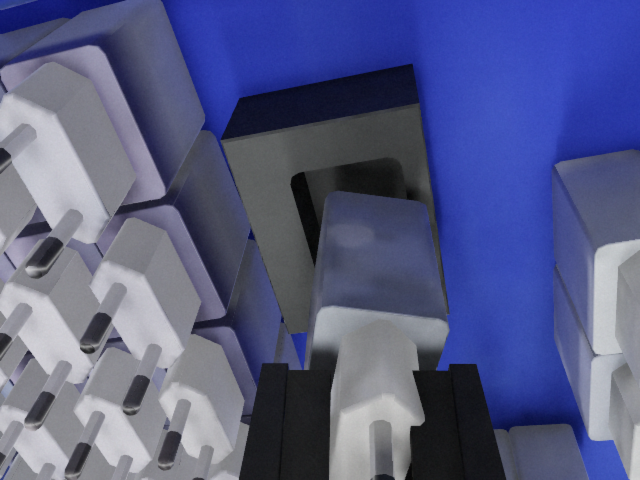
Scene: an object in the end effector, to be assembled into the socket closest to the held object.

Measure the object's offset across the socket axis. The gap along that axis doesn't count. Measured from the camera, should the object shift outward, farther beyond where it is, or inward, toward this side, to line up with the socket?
Inward

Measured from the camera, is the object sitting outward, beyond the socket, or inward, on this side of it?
Outward

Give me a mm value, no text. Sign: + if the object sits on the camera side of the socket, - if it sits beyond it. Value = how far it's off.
-1.1

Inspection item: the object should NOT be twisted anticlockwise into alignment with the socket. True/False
False

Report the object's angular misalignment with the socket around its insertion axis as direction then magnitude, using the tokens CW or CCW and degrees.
CW 20

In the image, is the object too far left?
No

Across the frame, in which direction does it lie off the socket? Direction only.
right
